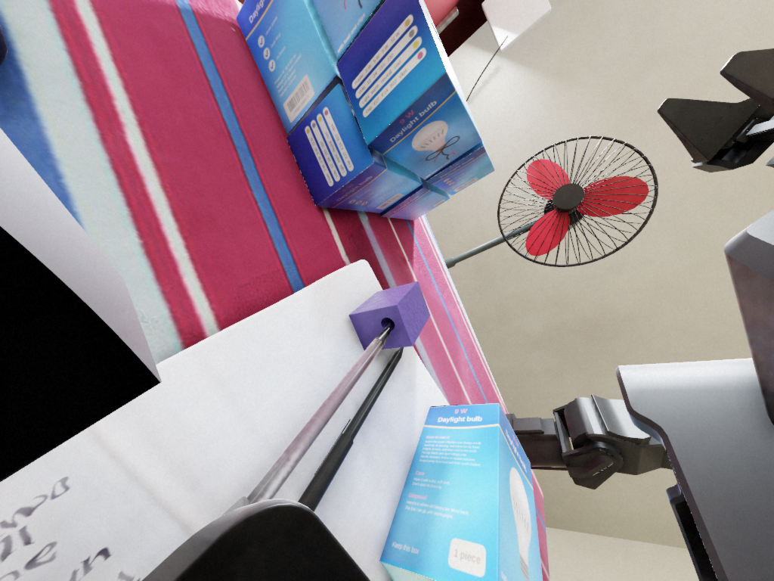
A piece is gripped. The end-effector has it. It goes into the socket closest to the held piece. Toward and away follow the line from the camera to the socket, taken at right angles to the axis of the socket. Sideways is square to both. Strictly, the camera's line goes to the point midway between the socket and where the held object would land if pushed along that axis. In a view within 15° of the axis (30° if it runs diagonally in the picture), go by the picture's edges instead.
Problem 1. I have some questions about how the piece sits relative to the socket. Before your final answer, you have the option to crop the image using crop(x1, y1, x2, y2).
crop(330, 270, 430, 370)
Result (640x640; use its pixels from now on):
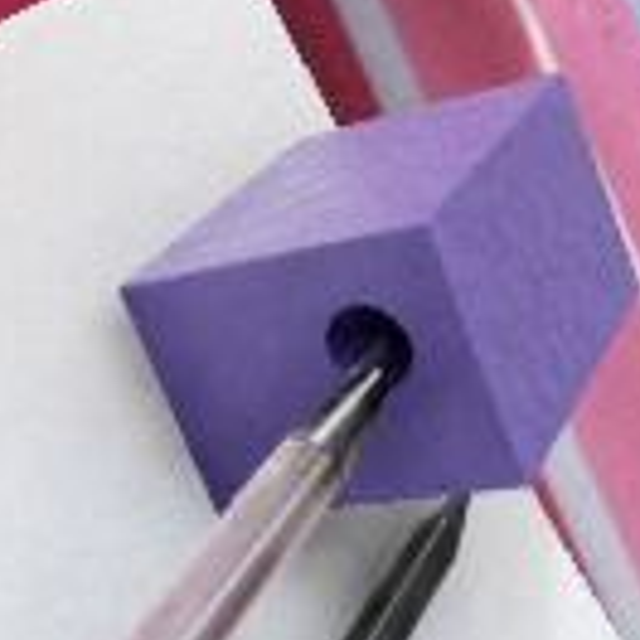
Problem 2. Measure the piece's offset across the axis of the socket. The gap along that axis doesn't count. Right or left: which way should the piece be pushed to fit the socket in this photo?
It should be pushed to the left.
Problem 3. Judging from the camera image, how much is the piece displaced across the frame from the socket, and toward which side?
3 mm toward the right
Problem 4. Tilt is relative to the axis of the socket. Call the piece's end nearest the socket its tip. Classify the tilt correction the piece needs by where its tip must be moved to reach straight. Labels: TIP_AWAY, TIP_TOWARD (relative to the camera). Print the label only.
TIP_AWAY
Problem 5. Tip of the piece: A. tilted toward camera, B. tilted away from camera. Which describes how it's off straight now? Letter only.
A
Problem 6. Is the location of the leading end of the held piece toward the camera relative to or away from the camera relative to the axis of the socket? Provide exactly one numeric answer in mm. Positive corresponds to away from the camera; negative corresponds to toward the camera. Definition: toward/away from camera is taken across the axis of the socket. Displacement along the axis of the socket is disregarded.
2
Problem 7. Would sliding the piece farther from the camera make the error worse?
Yes
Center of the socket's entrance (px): (369, 348)
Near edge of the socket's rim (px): (394, 318)
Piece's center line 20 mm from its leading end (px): (293, 487)
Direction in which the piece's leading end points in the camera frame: [0.42, -0.41, 0.81]
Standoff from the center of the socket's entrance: 1 mm
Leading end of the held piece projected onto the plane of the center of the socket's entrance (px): (379, 374)
